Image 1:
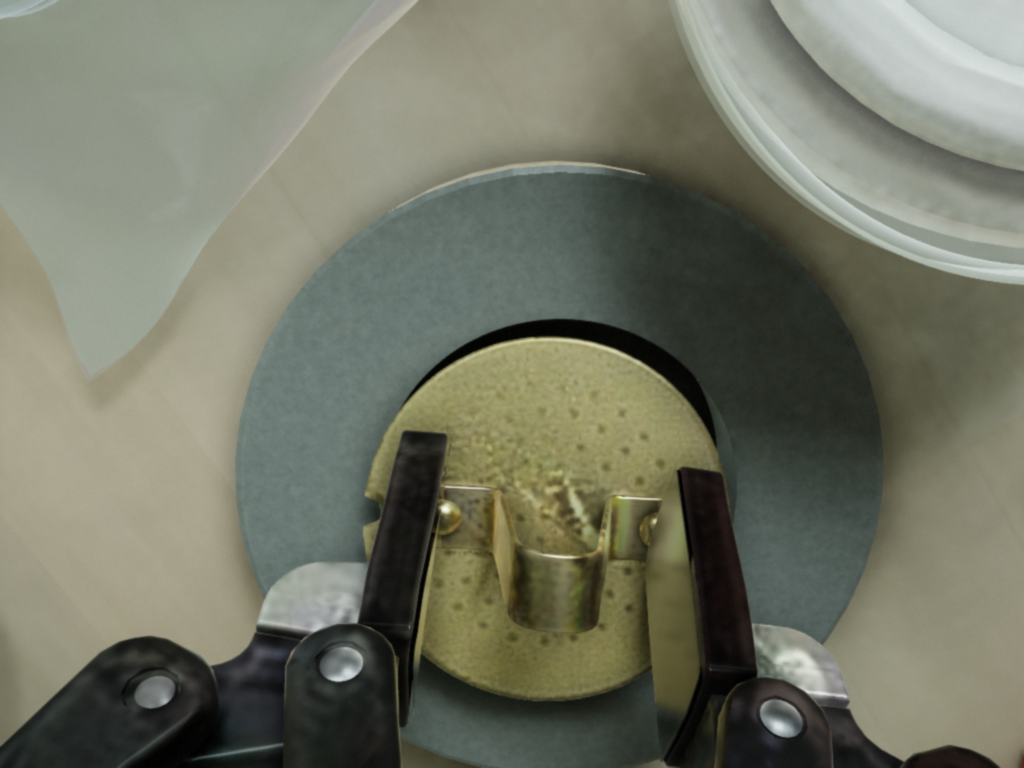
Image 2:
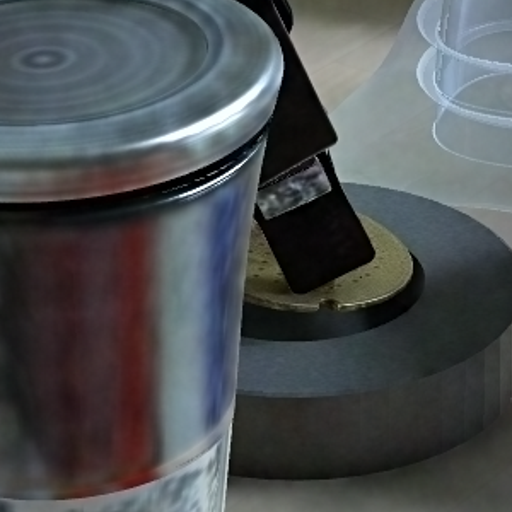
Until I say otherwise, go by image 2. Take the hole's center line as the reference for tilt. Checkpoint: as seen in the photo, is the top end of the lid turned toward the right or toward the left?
right

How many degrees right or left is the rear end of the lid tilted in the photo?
10° right.

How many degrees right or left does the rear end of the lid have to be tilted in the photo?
10° left.

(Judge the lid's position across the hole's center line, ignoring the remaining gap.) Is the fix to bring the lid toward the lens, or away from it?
Toward the lens, 1.4 mm.

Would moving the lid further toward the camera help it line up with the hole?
Yes

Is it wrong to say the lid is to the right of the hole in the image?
Yes

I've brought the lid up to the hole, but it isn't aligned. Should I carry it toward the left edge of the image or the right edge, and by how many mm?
The right edge, 2.2 mm
